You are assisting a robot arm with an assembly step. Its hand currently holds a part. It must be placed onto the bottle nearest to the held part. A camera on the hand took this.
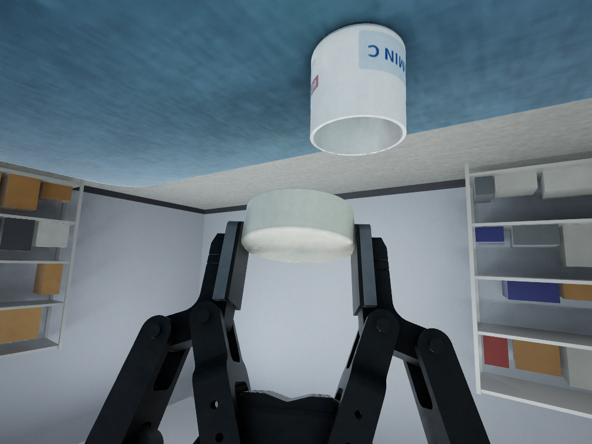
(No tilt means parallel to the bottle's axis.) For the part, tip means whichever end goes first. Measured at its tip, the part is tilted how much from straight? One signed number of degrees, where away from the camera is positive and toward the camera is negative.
+14°
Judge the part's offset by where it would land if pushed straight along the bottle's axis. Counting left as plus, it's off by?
28.2 mm
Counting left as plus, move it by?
-28.2 mm
